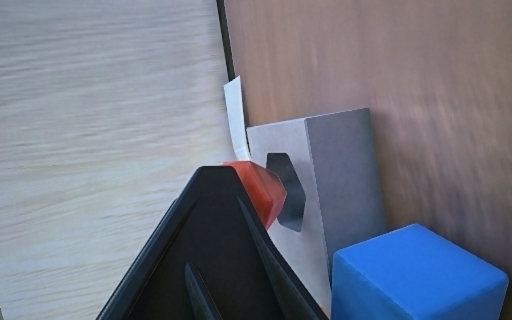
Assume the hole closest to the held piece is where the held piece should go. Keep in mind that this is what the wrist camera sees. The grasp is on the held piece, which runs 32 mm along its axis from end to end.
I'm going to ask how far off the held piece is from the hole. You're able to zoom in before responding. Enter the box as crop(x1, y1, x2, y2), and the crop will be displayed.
crop(210, 110, 370, 270)
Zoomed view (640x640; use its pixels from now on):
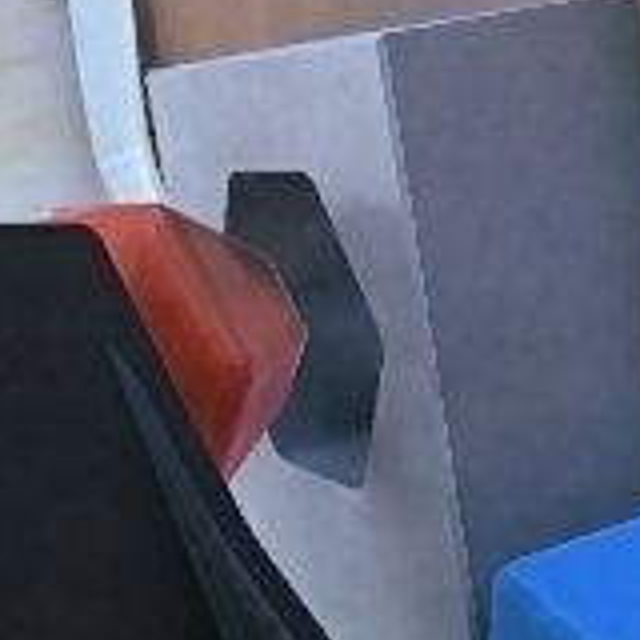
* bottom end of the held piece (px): (244, 329)
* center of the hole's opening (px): (292, 324)
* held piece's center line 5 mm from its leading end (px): (204, 339)
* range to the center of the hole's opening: 13.3 cm
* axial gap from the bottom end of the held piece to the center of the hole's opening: 0.0046 m
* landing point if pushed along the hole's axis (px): (289, 317)
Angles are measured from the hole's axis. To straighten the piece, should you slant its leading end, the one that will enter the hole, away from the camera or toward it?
toward
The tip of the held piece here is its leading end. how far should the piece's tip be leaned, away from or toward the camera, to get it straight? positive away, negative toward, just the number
-21°
